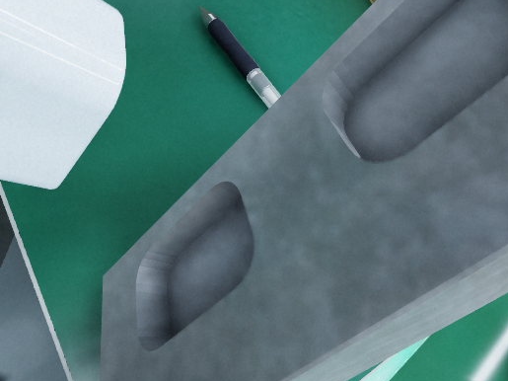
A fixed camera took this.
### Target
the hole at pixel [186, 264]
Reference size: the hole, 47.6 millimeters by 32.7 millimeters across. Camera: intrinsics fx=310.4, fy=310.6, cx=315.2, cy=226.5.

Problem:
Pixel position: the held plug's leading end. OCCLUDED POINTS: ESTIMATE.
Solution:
[85, 107]
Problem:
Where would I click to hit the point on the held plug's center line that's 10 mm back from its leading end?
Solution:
[26, 84]
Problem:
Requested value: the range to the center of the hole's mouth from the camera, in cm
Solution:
9.1 cm
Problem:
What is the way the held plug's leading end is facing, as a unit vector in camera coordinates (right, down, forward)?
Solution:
[0.59, 0.15, 0.79]
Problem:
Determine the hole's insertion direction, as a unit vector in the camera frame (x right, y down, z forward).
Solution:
[0.56, 0.30, 0.77]
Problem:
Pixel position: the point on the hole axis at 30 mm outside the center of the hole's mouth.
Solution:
[50, 232]
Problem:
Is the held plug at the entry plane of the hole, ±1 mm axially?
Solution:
no
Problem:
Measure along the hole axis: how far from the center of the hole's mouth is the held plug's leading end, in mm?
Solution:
31.1 mm
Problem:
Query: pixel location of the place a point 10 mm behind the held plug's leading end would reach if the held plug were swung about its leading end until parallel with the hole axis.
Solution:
[29, 77]
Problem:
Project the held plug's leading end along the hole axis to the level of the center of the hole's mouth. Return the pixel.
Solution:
[201, 168]
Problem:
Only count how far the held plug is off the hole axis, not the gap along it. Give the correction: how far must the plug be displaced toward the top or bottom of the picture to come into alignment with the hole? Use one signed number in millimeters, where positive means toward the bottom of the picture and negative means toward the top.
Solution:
+26.9 mm
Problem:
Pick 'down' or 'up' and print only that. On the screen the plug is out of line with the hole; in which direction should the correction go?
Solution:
down
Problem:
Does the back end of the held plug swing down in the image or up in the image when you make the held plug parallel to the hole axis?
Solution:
up
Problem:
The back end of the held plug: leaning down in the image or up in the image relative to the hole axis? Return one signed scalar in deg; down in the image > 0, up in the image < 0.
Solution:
9
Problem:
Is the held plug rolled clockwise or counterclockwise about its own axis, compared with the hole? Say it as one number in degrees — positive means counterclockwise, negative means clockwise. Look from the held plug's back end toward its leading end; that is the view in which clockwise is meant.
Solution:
-11
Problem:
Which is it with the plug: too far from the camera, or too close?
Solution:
Too far from the camera, 13.1 mm.
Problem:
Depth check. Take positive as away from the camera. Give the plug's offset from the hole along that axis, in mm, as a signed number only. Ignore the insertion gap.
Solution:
+13.1
